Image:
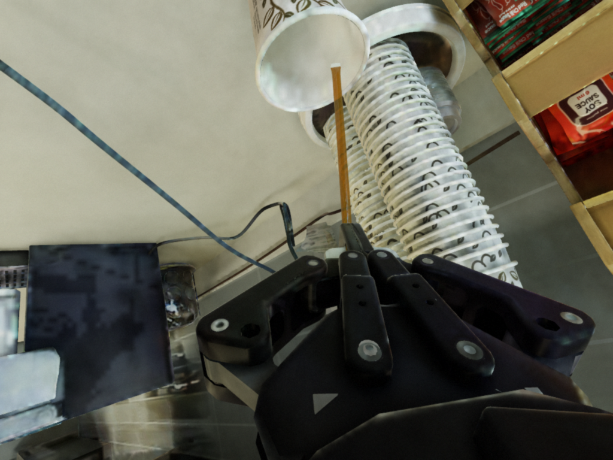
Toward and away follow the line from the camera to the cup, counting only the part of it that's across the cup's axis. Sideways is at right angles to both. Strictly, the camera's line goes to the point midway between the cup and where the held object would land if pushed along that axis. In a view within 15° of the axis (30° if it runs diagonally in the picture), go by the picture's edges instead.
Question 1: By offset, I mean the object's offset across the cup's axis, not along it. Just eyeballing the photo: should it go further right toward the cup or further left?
It should go further left.
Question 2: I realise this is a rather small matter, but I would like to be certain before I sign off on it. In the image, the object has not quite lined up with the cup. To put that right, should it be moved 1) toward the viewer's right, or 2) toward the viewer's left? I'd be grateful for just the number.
2
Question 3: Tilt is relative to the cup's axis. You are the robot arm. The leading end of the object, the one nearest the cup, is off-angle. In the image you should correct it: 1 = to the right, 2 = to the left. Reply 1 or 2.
2
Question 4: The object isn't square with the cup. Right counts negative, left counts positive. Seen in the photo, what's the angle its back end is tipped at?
14°
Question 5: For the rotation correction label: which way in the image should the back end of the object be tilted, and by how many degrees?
Right, 14°
